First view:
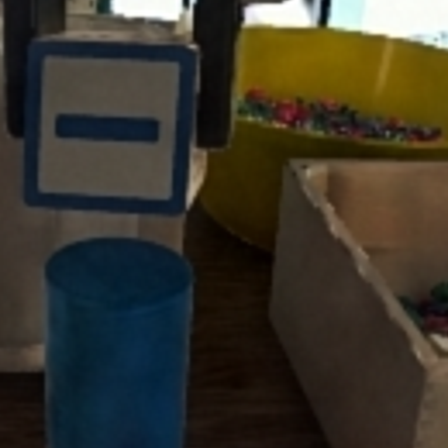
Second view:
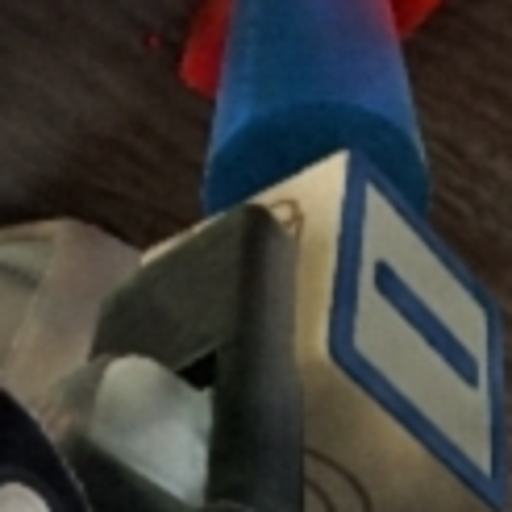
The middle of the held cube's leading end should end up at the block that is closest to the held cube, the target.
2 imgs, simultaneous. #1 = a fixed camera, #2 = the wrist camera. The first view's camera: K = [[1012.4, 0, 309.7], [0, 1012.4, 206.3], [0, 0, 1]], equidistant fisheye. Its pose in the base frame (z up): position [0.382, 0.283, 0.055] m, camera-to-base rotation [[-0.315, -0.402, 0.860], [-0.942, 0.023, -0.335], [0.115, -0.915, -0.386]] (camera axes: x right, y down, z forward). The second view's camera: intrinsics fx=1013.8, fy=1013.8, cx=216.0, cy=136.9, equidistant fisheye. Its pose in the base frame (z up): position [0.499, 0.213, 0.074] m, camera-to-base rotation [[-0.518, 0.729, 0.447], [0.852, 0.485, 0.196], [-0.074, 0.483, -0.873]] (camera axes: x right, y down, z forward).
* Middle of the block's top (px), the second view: (317, 204)
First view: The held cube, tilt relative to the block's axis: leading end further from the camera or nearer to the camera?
Nearer
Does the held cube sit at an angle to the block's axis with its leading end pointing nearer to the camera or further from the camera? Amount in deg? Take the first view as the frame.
10° nearer
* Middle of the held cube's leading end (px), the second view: (320, 280)
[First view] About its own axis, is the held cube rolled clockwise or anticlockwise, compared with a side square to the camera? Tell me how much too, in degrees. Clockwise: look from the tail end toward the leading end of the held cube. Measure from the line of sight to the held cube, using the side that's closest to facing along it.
11° clockwise
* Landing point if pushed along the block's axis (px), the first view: (116, 266)
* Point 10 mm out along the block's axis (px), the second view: (317, 249)
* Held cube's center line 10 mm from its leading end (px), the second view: (311, 344)
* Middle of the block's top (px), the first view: (119, 267)
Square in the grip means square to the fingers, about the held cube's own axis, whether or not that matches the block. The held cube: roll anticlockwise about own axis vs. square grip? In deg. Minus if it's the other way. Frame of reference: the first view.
0
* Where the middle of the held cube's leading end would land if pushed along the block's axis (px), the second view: (318, 208)
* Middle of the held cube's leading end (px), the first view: (119, 194)
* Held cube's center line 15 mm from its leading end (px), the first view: (121, 115)
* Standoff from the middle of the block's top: 15 mm
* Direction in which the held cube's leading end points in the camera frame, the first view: [-0.06, 0.97, 0.22]
